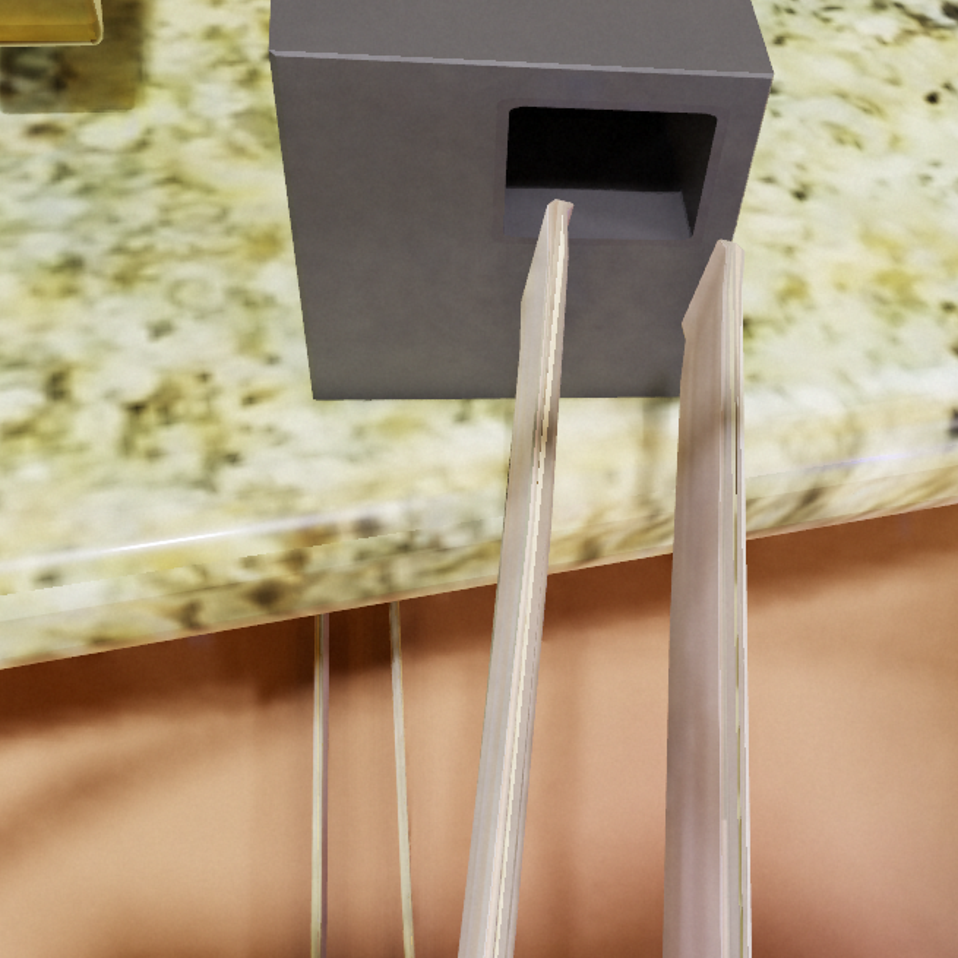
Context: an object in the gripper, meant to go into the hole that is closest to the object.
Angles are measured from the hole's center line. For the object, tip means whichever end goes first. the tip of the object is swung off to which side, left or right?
right
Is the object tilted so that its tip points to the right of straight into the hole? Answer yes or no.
yes
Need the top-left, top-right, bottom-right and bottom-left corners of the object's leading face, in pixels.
(550, 192), (744, 239), (700, 333), (523, 293)
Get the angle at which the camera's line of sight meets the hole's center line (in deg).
39 degrees
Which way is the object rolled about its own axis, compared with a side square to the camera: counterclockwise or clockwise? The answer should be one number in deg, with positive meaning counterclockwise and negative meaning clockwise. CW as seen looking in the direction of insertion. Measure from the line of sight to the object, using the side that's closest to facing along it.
-13
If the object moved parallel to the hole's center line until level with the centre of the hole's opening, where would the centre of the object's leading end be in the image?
(608, 152)
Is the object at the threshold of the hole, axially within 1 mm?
no
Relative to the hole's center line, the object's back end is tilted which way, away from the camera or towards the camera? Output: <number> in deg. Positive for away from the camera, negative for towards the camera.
0
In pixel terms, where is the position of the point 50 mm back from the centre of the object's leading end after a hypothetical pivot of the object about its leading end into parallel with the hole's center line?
(691, 590)
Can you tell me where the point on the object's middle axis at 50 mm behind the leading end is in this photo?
(614, 599)
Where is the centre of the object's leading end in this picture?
(630, 267)
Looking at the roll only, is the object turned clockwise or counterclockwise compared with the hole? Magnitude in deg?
clockwise, 8 degrees
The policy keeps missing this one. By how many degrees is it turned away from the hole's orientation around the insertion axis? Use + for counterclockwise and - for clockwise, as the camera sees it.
-8°
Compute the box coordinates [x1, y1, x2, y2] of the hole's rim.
[502, 105, 718, 240]
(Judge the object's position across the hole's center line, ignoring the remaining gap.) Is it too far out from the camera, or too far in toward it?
Too far in toward the camera, 4.1 mm.
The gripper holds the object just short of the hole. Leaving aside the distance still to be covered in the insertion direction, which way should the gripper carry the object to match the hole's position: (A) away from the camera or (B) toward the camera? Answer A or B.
A
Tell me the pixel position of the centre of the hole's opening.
(606, 177)
